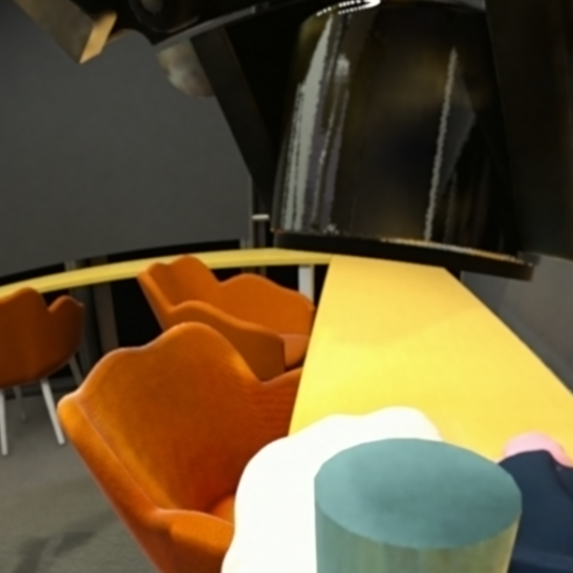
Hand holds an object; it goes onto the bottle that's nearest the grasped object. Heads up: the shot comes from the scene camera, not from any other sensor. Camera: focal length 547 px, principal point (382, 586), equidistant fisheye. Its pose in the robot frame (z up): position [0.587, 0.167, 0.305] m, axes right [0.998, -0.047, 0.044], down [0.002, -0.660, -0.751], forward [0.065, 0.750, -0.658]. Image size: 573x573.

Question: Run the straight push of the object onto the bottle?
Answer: Not yet. Swing the object's top 4 deg left and 4 deg toward the camera, pivoting on its bottom. Shift the object 4.6 mm right and 8.4 mm toward the camera. Then slide it straight on.
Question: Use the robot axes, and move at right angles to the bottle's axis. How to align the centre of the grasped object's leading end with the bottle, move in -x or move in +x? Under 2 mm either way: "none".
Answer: +x
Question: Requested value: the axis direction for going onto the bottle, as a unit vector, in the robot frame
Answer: [0.00, 0.00, -1.00]
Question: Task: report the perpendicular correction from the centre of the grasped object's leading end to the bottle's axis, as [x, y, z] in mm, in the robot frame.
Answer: [3.5, -8.9, 0.0]
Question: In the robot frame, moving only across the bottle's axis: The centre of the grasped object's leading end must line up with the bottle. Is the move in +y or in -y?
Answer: -y
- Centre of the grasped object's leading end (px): (403, 259)
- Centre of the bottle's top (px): (418, 482)
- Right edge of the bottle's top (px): (522, 492)
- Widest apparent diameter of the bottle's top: 211 px
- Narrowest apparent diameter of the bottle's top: 107 px
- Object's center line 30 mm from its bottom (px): (432, 65)
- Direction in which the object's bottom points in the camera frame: [-0.13, 0.79, 0.60]
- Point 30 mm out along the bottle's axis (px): (436, 285)
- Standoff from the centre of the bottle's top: 32.0 mm
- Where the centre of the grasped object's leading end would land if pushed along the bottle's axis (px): (391, 455)
